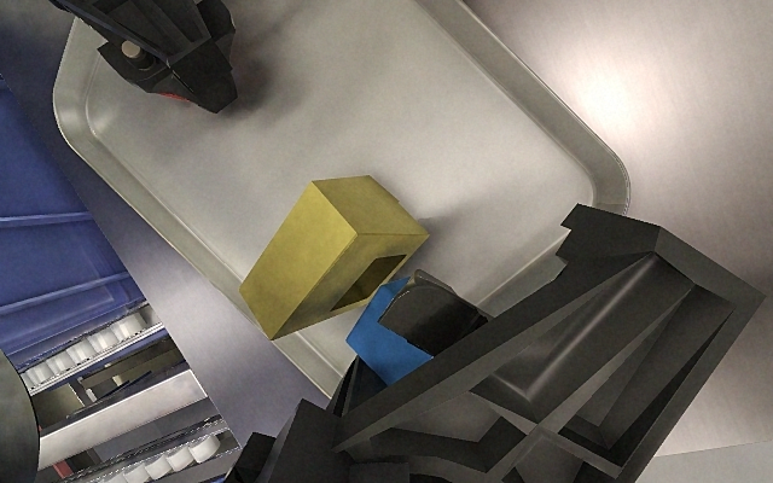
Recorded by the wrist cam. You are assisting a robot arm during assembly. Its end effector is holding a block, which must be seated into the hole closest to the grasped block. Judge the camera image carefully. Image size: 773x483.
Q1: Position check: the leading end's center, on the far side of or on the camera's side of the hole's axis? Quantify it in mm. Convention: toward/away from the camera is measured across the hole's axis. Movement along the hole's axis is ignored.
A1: Can't tell exactly from this view: probably between 12.0 mm to the camera's side and 0.0 mm. I'd look again from closer, or from another side.
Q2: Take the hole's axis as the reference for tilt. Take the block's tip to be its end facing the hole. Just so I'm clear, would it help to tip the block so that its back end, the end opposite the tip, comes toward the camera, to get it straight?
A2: No
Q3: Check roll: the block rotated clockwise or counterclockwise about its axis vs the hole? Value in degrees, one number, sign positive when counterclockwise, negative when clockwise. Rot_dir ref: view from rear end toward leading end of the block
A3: 0
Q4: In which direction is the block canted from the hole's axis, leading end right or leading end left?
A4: Left
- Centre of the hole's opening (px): x=371, y=281
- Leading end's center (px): x=379, y=305
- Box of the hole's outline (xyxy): [328, 253, 408, 312]
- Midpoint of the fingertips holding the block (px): x=400, y=327
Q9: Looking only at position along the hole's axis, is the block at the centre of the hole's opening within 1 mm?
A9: No
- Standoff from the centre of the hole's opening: 15.4 mm
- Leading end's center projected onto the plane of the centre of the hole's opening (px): x=361, y=284
